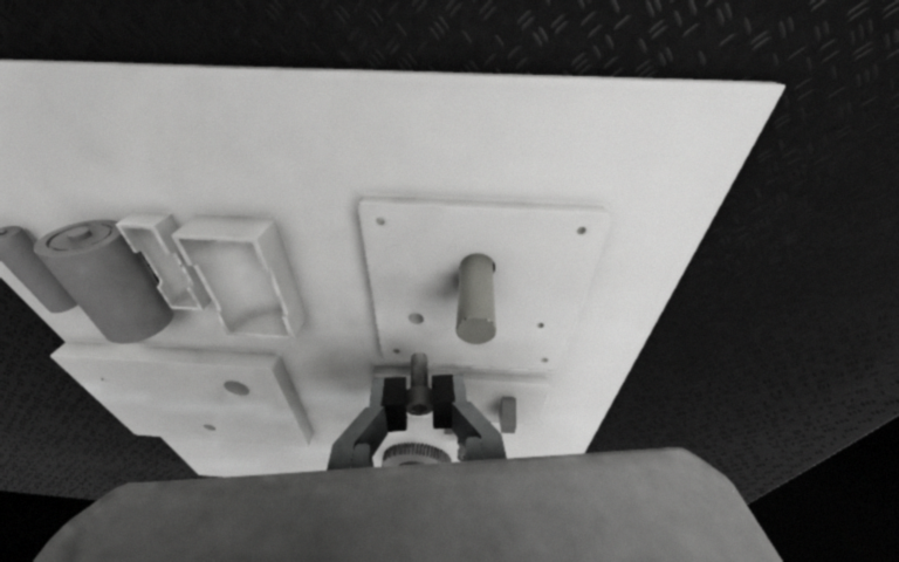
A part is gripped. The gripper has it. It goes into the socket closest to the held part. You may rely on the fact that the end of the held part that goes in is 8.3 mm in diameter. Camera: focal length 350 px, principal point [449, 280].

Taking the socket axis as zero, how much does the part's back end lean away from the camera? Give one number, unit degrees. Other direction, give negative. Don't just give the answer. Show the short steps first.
Leading end at [419, 357]
20 mm back along its center line: [419, 392]
If it were straight, that would be at [413, 391]
The difference has a component of 0.4 px farther from the camera
At about 1.23 px/mm, that's 0.4 / 1.23 = 0.3 mm
Its back end leans asin(0.3 / 20) = 1° that way, so its leading end points closer to the camera
Final answer: +1

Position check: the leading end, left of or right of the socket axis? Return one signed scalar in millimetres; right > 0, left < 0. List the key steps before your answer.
Leading end at [419, 357], socket at [415, 318]
Gap along the axis ≈ 25.0 mm
Pushed straight in, it lands at [425, 322]
Its miss has a component of 9.5 px right
Scale that way ≈ 1.78 px/mm
Offset = 9.5 / 1.78 = 5.3 mm
Final answer: +5.3

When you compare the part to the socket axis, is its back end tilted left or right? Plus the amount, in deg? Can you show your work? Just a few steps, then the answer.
Leading end at [419, 357]
20 mm back along its center line: [419, 392]
If it were straight, that would be at [413, 391]
The difference has a component of 6.0 px right
At about 2.15 px/mm, that's 6.0 / 2.15 = 2.8 mm
Its back end leans asin(2.8 / 20) = 8° that way, so its leading end points left
Final answer: 8° right
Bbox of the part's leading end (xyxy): [410, 352, 427, 362]
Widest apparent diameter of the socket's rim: 15 px
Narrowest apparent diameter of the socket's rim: 10 px
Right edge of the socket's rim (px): [423, 320]
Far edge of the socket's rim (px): [415, 324]
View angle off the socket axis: 46°
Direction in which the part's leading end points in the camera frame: [-0.07, -0.66, 0.75]
